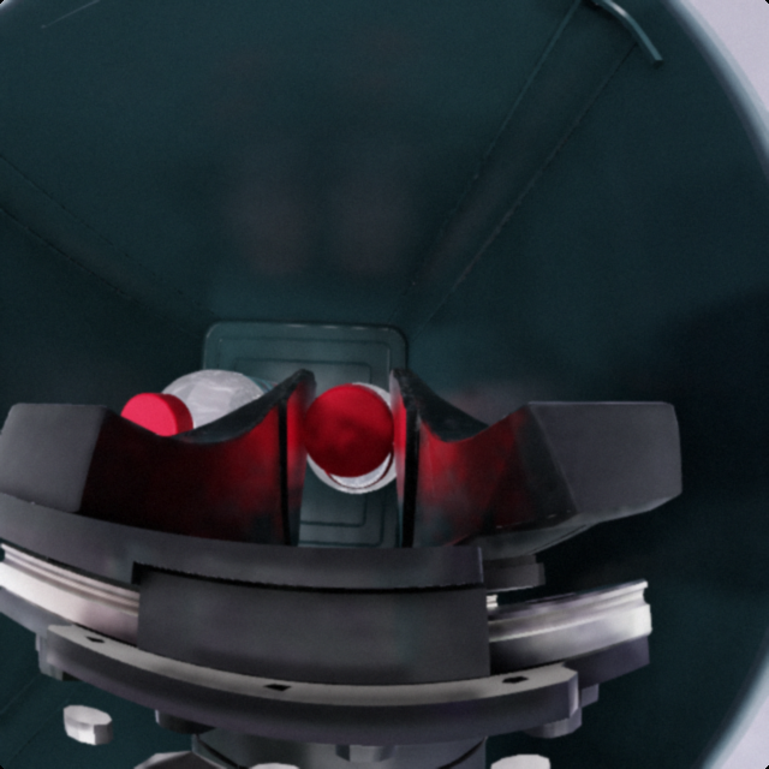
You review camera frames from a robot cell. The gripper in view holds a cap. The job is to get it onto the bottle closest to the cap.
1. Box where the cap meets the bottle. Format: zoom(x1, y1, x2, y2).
zoom(250, 310, 460, 520)
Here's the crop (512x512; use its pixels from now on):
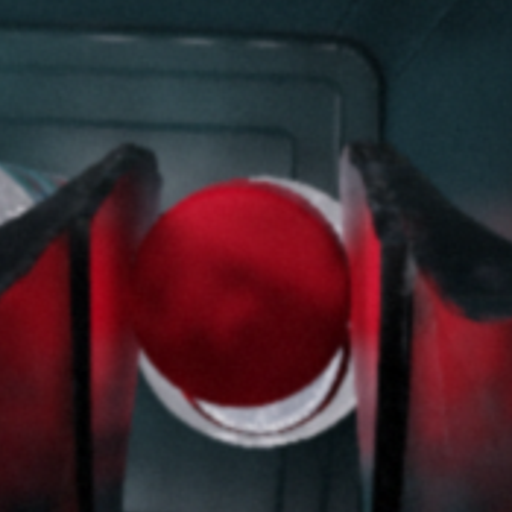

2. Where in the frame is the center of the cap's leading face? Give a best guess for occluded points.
(245, 284)

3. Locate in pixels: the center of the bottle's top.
(258, 356)

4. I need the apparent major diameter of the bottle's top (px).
159

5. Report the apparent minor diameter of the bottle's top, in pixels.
155

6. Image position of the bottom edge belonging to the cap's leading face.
(247, 386)

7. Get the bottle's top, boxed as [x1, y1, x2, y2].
[179, 278, 337, 433]

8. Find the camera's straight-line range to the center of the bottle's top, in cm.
14.2 cm

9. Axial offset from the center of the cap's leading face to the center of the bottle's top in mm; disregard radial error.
Unclear from nearly end-on: roughly 3 to 18 mm. A look from the side would settle it.

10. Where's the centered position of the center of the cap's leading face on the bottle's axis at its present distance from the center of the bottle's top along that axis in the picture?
(258, 362)

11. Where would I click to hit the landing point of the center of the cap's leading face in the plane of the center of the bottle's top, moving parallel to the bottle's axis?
(246, 282)

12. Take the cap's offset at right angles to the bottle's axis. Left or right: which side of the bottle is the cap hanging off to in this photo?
left

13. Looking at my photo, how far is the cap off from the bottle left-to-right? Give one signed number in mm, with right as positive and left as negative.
-1.9 mm

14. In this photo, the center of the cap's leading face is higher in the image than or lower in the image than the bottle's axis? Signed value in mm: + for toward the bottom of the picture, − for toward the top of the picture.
-11.6

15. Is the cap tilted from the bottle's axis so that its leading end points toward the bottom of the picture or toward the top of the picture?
up

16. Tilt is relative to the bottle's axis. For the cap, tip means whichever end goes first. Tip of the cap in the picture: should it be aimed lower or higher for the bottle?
lower

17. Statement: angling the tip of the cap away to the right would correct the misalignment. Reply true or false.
false

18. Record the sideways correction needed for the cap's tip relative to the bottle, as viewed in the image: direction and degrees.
Left, 3.8°
